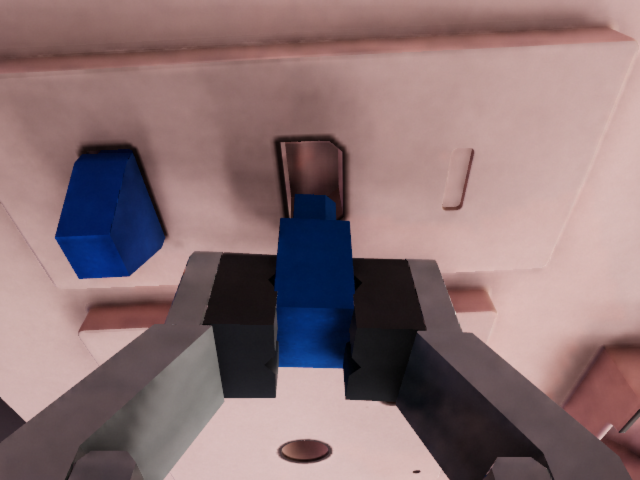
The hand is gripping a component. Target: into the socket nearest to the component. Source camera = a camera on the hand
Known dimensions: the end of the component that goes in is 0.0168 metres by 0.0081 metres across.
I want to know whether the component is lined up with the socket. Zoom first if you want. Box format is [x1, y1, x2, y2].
[120, 50, 460, 390]
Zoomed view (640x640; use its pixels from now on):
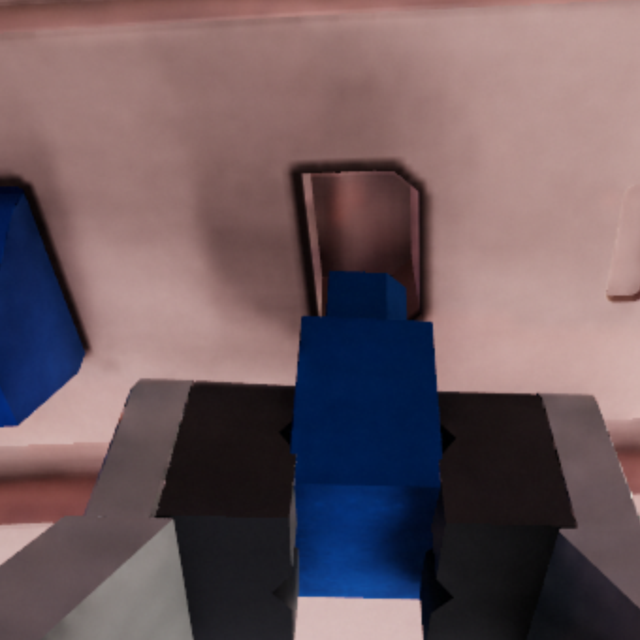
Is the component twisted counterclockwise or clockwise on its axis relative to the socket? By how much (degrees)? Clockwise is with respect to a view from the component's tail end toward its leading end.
clockwise, 5°
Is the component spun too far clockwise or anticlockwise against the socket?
clockwise
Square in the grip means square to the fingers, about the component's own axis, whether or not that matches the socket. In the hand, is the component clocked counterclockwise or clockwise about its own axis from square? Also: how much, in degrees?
0°
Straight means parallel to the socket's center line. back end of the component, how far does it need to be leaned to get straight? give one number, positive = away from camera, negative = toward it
-10°
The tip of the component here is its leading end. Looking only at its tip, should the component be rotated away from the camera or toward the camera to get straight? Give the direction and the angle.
Away from the camera, 10°
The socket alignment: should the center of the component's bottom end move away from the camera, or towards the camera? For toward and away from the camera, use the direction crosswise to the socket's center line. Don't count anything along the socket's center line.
towards
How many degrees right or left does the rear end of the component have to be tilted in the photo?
2° right.
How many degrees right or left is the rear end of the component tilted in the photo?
2° left.
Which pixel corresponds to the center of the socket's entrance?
(365,259)
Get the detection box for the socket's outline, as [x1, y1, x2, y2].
[303, 172, 420, 334]
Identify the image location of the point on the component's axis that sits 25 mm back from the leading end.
(361,542)
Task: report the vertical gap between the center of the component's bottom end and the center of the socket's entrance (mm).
3 mm
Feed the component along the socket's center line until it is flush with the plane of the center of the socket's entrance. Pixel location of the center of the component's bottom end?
(365,310)
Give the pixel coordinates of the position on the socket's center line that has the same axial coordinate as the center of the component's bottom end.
(366,276)
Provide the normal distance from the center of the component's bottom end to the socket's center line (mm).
7 mm
